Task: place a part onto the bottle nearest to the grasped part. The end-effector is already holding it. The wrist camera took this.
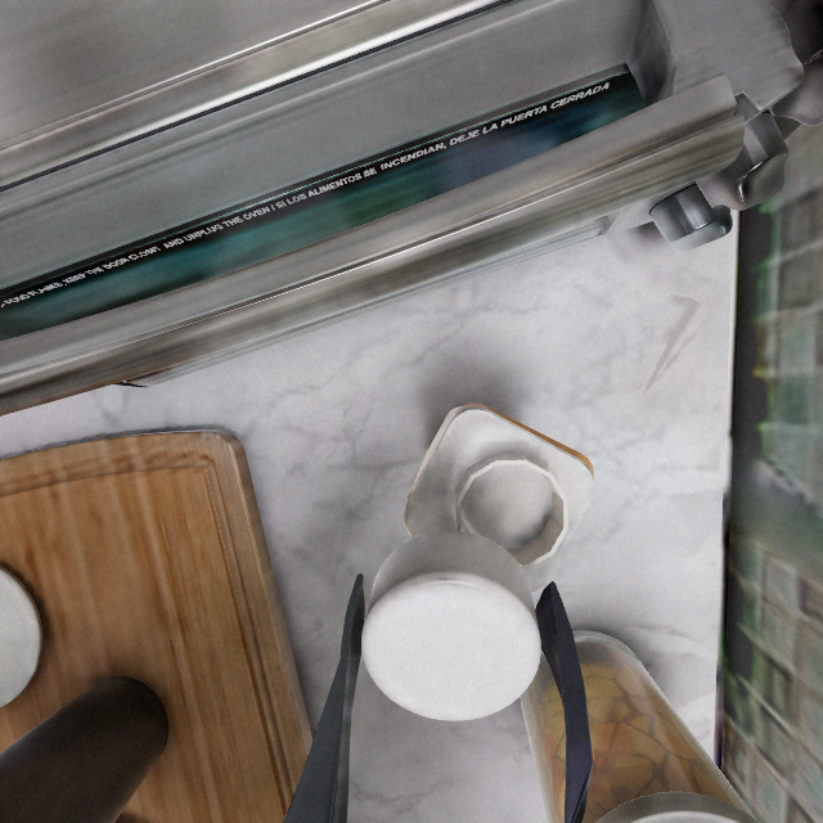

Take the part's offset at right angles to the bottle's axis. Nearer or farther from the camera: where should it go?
nearer
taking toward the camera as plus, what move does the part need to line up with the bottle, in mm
+9.4 mm
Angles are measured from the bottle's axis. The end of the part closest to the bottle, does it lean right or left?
It leans right.
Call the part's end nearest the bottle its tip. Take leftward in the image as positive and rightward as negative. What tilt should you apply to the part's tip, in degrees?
4°
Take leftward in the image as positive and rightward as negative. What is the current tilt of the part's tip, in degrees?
-4°
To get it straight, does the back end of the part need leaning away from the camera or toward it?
Toward the camera
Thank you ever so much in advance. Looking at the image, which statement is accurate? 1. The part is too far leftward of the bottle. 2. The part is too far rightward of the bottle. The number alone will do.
1
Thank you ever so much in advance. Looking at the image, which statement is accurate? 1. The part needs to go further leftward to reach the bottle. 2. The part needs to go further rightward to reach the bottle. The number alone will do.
2
